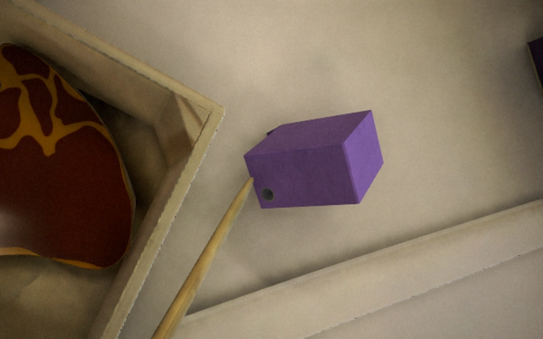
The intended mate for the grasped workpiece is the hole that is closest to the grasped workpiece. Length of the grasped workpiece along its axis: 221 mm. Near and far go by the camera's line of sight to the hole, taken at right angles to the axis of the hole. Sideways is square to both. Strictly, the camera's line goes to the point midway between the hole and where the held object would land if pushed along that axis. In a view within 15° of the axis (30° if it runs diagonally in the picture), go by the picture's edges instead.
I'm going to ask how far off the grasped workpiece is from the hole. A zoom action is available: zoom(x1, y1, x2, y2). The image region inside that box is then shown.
zoom(210, 130, 310, 230)
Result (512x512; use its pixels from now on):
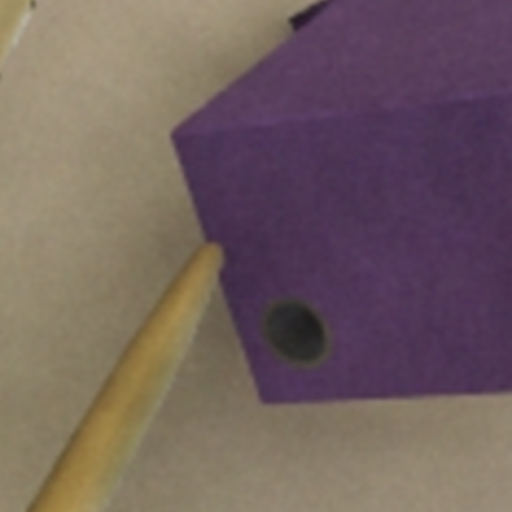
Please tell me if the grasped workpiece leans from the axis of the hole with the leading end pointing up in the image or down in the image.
Up
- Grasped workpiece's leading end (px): (213, 251)
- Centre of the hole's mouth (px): (296, 333)
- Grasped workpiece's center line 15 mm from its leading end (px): (150, 361)
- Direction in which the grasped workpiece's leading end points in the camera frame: [0.27, -0.53, 0.80]
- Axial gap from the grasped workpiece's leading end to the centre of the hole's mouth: 1.9 mm
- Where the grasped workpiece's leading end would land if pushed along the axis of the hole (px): (224, 241)
